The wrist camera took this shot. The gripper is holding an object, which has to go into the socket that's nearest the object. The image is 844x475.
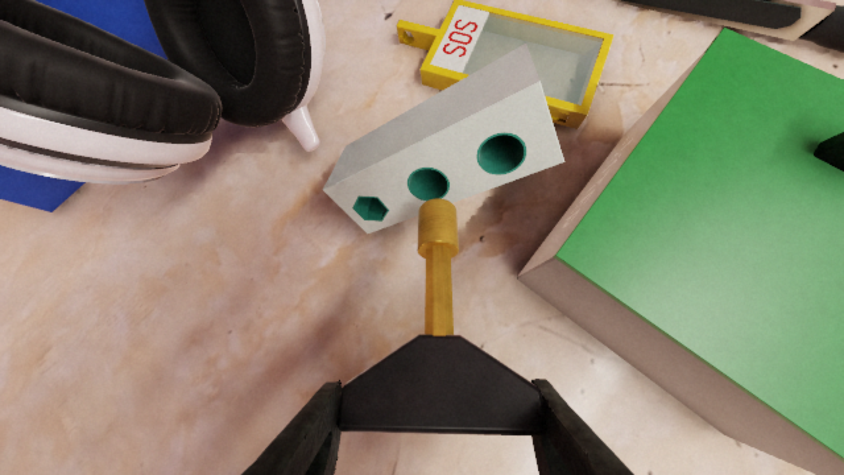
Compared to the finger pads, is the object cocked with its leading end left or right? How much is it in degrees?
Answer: 0 deg
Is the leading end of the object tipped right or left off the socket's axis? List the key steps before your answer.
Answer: Leading end at [437, 208]
50 mm back along its center line: [438, 320]
If it were straight, that would be at [425, 309]
The difference has a component of 15.9 px right
At about 2.87 px/mm, that's 15.9 / 2.87 = 5.5 mm
Its rear end leans asin(5.5 / 50) = 6° that way, so its leading end points left
So: left
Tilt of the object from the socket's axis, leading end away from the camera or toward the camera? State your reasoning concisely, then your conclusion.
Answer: If it were straight, the object would be seen about 43° from end-on
It's seen about 54° from end-on
Its rear end leans 54 - 43 = 11° away from the camera, so its leading end points toward the camera
So: toward
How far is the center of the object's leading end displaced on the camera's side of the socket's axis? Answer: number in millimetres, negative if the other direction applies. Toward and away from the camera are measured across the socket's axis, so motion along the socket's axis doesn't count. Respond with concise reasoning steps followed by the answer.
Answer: Leading end at [437, 208], socket at [428, 185]
Gap along the axis ≈ 18.2 mm
Pushed straight in, it lands at [440, 183]
Its miss has a component of 3.7 px toward the camera
Scale that way ≈ 1.62 px/mm
Offset = 3.7 / 1.62 = 2.3 mm
So: +2.3
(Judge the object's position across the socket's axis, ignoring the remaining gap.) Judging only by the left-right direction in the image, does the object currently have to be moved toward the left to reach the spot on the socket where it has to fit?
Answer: Yes
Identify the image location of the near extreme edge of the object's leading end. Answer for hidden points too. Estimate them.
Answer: [439, 196]
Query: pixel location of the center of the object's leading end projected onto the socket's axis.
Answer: [424, 210]
